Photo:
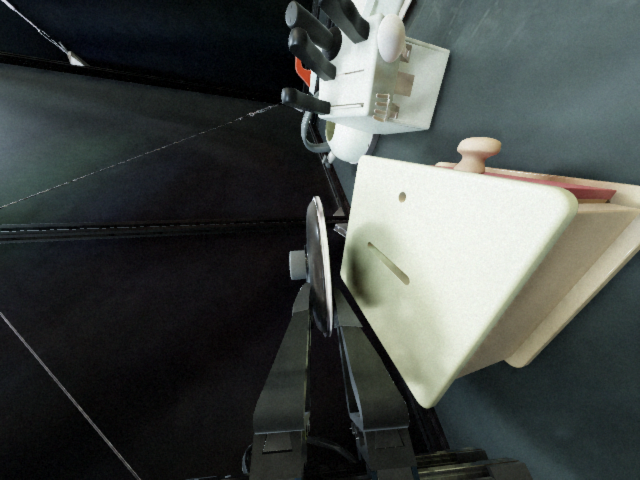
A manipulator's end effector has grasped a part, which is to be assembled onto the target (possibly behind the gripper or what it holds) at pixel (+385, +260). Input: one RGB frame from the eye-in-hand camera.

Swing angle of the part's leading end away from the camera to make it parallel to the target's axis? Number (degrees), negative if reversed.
12

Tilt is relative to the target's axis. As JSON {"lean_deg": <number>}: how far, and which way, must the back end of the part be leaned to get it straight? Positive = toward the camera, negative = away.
{"lean_deg": 12}

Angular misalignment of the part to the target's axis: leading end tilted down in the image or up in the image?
down

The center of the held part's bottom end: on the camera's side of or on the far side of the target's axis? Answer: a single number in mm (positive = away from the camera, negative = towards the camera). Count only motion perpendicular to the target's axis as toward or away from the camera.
32

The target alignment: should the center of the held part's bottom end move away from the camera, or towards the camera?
towards
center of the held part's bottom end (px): (323, 263)
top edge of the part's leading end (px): (318, 205)
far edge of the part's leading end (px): (319, 264)
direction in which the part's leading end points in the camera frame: [0.99, -0.07, 0.08]
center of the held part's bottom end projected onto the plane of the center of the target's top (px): (365, 258)
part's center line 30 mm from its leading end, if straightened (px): (291, 266)
